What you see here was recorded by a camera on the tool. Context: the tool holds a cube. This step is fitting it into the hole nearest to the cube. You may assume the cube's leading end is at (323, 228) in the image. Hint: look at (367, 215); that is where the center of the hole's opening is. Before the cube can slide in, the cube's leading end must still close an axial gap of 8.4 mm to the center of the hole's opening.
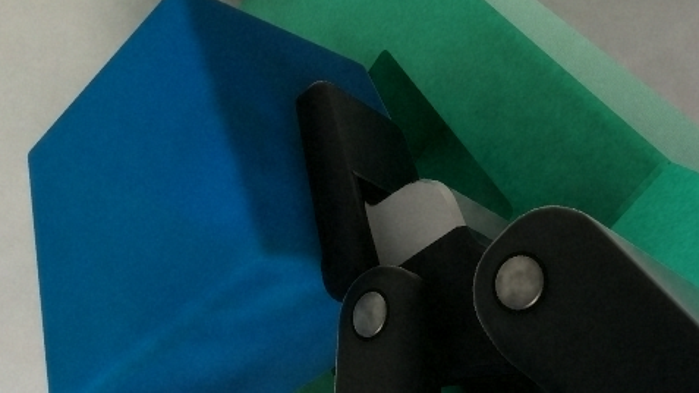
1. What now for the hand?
Tilt the cube's back end 13° away from the viewer, pivoting on its leading end. Turn it 13° anticlockwise, as seen from its back end. Shift the cube 4.6 mm toward the top of the picture and 2.6 mm toward the viewer. Then push it straight in.
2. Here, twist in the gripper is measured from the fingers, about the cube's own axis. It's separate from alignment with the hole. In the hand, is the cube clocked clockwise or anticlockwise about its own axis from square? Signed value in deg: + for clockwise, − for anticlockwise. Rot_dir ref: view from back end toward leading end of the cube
1
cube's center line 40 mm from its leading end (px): (163, 200)
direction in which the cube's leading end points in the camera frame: [0.70, 0.26, 0.67]
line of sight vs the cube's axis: 41°
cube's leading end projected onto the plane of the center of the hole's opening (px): (355, 235)
